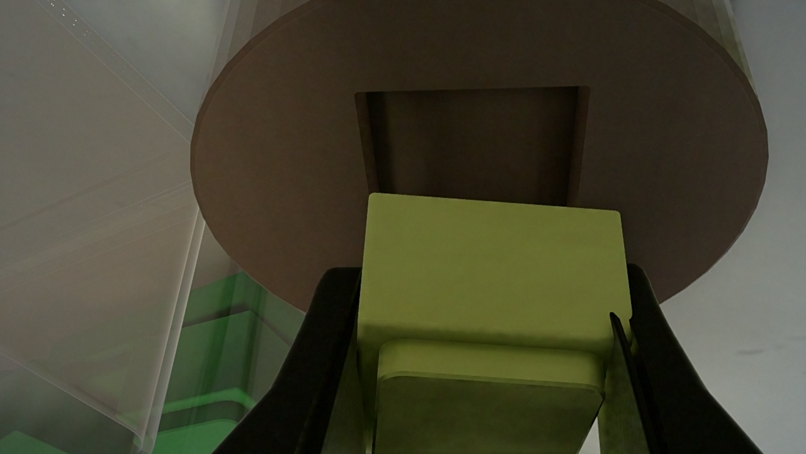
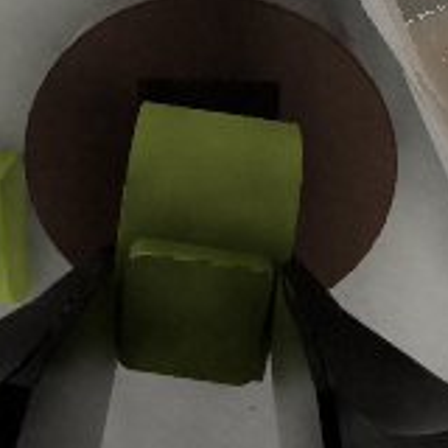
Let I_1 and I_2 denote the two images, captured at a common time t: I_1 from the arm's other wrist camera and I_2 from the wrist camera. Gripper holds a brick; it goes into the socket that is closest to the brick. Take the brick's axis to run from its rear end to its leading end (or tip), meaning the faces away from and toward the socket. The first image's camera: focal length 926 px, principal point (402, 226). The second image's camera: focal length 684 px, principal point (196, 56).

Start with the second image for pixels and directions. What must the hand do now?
Twist the brick 7° counterclockwise, as seen from its rear end. Shift the brick 0.8 mm to the far side. Then guide it straight in.

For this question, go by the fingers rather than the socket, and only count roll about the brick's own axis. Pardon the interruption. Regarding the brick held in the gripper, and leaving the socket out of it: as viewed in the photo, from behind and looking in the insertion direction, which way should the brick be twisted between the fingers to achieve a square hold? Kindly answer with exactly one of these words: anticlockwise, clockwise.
anticlockwise
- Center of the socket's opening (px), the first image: (473, 203)
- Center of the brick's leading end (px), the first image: (472, 303)
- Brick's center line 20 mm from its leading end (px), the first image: (472, 430)
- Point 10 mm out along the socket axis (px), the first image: (473, 253)
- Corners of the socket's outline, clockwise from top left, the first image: (353, 92), (590, 85), (567, 291), (383, 293)
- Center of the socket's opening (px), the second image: (207, 174)
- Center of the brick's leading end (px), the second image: (204, 215)
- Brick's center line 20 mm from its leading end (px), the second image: (199, 272)
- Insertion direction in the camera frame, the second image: [0.07, -0.33, 0.94]
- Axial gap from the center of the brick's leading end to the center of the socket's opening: 18.6 mm
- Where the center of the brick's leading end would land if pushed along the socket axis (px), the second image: (208, 172)
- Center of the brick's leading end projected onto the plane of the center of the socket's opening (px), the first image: (471, 206)
